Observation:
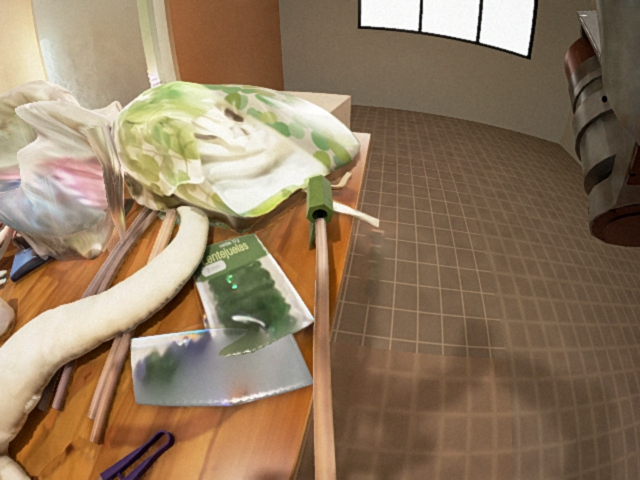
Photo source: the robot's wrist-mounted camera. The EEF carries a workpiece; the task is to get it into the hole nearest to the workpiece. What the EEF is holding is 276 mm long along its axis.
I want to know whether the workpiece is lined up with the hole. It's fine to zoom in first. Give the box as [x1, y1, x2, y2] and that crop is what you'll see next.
[280, 180, 380, 280]
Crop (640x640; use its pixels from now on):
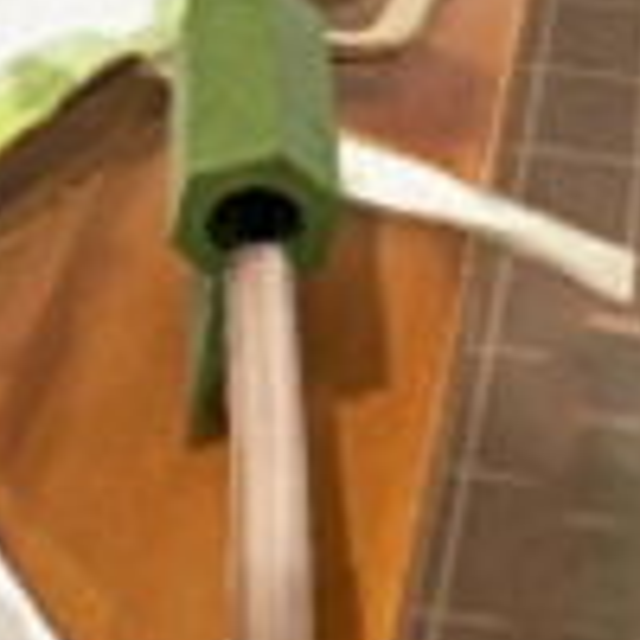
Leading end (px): (258, 268)
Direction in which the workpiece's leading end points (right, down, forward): [-0.02, -0.59, 0.81]
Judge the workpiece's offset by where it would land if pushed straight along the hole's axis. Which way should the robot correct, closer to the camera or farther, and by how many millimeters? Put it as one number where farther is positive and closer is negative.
-2.9 mm
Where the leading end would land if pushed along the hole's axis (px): (257, 241)
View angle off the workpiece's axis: 32.7 degrees
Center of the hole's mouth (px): (255, 225)
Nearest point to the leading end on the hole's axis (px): (257, 252)
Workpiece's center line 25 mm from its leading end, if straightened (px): (263, 389)
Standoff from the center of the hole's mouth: 6.1 mm
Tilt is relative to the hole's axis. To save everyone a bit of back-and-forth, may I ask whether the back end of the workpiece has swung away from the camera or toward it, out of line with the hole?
Toward
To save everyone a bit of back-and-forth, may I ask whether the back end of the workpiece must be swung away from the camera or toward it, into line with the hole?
Away
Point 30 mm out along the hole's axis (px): (262, 367)
